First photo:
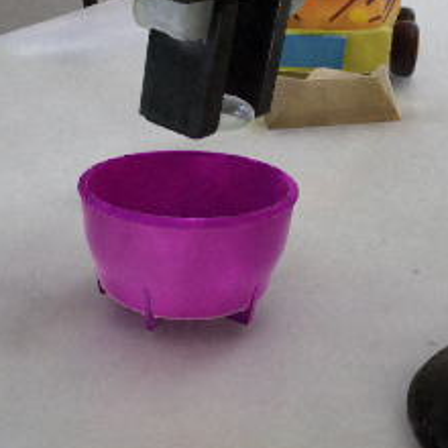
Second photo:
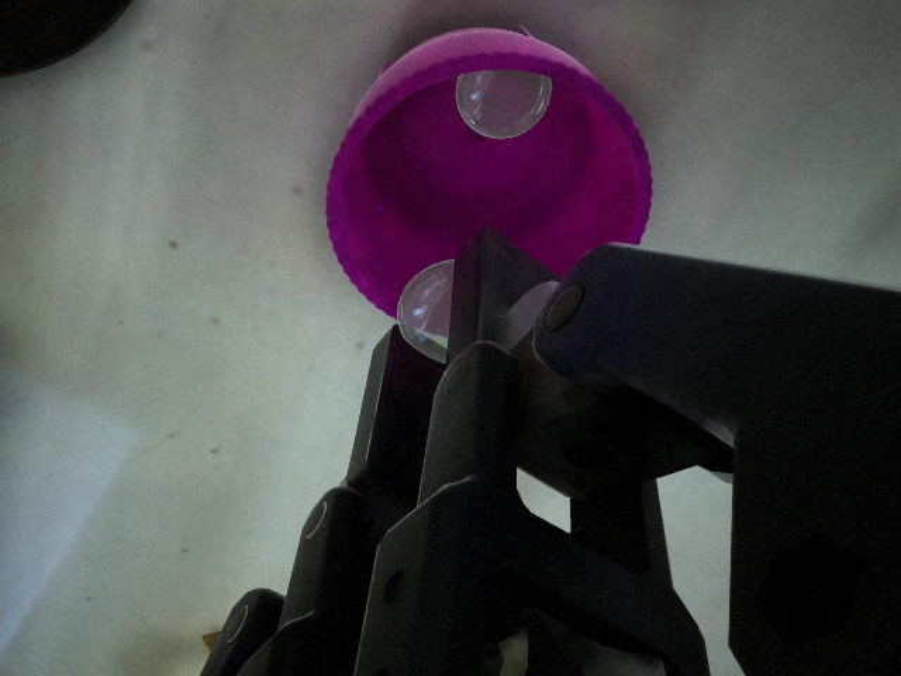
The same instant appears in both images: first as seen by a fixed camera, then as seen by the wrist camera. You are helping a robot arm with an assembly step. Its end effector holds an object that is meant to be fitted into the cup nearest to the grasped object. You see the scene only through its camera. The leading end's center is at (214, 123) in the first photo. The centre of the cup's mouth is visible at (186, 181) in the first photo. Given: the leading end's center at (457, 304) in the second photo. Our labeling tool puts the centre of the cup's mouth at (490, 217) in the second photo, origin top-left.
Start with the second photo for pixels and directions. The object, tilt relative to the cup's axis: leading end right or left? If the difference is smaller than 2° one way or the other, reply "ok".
ok

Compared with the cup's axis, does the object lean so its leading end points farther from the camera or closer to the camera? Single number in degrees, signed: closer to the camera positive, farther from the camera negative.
-0.4

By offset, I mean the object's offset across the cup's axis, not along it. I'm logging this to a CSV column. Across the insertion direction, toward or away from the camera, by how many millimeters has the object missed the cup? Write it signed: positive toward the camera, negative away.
-8

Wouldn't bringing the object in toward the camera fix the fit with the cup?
Yes

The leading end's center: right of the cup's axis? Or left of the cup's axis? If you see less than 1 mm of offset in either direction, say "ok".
Left

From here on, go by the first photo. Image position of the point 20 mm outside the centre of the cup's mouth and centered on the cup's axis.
(189, 109)

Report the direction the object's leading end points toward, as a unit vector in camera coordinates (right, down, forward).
[0.01, 0.92, 0.39]

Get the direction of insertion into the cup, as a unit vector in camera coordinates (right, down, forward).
[0.02, 0.92, 0.39]

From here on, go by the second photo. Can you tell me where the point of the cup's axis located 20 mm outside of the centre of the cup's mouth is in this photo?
(502, 283)

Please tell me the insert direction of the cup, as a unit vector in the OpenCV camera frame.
[-0.06, -0.65, 0.76]

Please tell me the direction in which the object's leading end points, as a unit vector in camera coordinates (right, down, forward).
[-0.06, -0.64, 0.76]

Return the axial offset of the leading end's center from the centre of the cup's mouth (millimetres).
14 mm

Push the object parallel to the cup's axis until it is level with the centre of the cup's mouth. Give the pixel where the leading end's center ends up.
(452, 258)

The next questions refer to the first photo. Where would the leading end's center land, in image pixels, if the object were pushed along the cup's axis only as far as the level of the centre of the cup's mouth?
(212, 172)

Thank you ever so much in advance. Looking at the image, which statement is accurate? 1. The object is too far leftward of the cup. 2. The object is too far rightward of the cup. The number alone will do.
2

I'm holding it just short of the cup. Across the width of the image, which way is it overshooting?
To the right.
